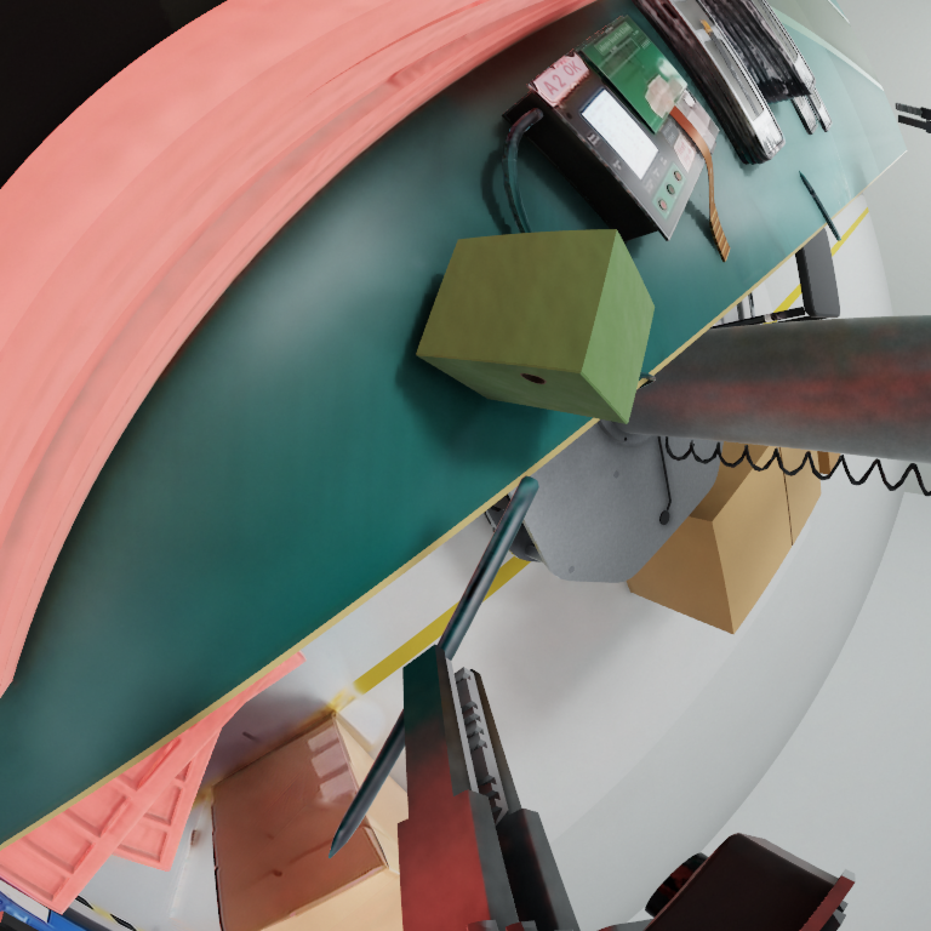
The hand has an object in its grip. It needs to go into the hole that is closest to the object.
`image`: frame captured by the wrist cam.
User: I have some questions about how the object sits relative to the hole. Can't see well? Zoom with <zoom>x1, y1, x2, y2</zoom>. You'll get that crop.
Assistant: <zoom>430, 350, 690, 610</zoom>
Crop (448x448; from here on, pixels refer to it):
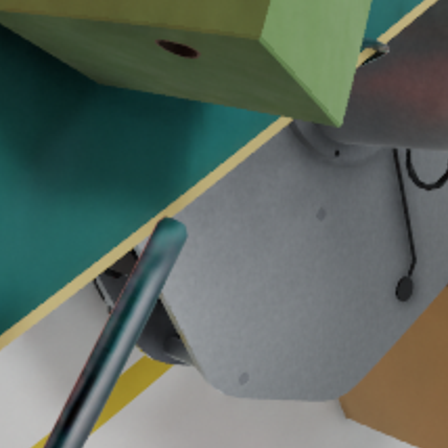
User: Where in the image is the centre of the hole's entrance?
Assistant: (177, 49)
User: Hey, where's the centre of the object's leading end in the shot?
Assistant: (176, 222)
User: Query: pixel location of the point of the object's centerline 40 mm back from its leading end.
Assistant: (64, 447)
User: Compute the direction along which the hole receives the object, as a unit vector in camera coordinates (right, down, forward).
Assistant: [0.30, -0.95, 0.04]
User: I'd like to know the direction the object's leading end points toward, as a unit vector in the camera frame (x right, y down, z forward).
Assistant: [0.45, -0.88, 0.17]
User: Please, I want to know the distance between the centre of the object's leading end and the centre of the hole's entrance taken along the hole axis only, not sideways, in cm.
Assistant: 2.80 cm
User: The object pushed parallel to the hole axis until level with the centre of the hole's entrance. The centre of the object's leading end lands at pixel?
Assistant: (224, 59)
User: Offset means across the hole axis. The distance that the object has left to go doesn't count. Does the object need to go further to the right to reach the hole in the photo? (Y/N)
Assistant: N
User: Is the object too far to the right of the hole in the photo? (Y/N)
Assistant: Y
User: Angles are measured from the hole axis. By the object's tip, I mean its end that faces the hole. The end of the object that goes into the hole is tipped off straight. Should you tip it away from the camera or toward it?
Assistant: toward
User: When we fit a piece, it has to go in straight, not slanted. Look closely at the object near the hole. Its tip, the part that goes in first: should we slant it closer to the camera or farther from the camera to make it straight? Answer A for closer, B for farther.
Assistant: A
